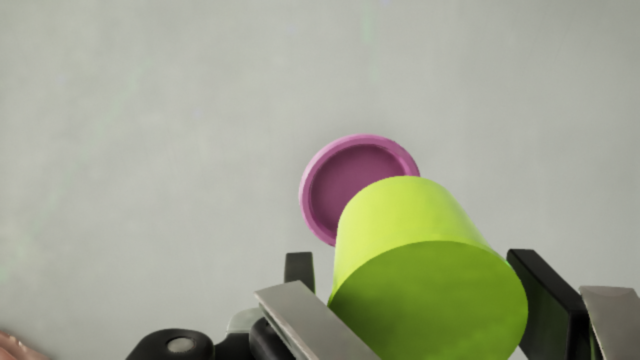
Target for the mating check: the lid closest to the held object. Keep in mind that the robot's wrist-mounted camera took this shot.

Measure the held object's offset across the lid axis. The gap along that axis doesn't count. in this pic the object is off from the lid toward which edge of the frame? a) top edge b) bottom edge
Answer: a

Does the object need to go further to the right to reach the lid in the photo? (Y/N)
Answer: Y

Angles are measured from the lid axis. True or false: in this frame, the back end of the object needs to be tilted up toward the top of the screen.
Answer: True

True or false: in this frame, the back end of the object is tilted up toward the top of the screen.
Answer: False

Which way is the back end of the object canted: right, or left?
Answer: It's canted left.

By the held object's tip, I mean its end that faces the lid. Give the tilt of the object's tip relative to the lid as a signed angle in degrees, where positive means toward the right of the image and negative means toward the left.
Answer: +4.2°

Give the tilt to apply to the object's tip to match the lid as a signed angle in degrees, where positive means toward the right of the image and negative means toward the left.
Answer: -4.2°
